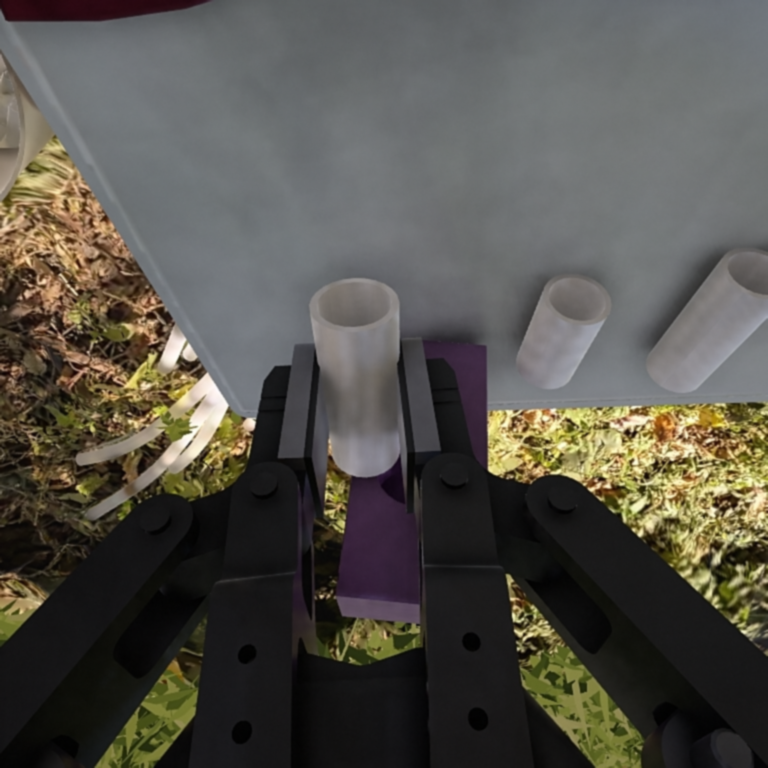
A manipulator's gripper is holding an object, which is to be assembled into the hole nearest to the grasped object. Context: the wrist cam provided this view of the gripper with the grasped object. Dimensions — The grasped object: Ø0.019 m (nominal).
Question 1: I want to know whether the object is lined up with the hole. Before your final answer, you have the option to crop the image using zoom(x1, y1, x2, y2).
zoom(190, 230, 560, 600)
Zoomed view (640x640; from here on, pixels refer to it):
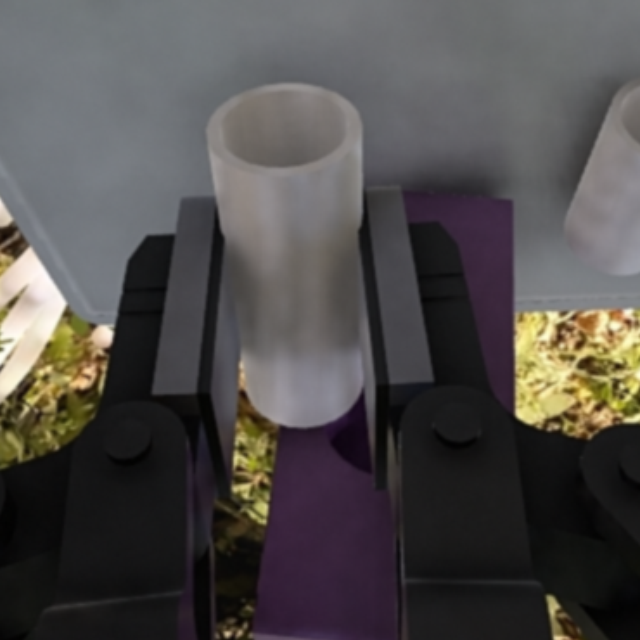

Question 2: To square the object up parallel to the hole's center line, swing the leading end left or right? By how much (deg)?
3° left

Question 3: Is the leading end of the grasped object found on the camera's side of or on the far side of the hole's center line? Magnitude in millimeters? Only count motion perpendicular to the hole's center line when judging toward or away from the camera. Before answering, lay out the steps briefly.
Leading end at [304, 378], hole at [388, 411]
Gap along the axis ≈ 5.3 mm
Pushed straight in, it lands at [304, 392]
Its miss has a component of 13.4 px away from the camera
Scale that way ≈ 5.59 px/mm
Offset = 13.4 / 5.59 = 2.4 mm
Answer: 2.4 mm to the far side

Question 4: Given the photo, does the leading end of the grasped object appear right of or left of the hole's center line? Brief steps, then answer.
Leading end at [304, 378], hole at [388, 411]
Gap along the axis ≈ 5.3 mm
Pushed straight in, it lands at [304, 392]
Its miss has a component of 85.1 px left
Scale that way ≈ 6.02 px/mm
Offset = 85.1 / 6.02 = 14.1 mm
Answer: left

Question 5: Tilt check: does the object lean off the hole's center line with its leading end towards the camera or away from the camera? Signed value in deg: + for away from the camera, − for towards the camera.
-13

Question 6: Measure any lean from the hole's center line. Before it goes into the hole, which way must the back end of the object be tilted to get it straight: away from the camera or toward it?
The back end must be tilted 13° toward the camera.

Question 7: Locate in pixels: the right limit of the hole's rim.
[456, 416]

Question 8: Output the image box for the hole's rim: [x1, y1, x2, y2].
[321, 350, 455, 477]

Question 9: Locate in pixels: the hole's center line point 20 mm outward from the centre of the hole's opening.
[397, 358]

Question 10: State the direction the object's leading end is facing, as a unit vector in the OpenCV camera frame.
[0.03, 0.71, 0.71]

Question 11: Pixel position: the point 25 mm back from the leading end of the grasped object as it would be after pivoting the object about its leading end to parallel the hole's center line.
[301, 303]
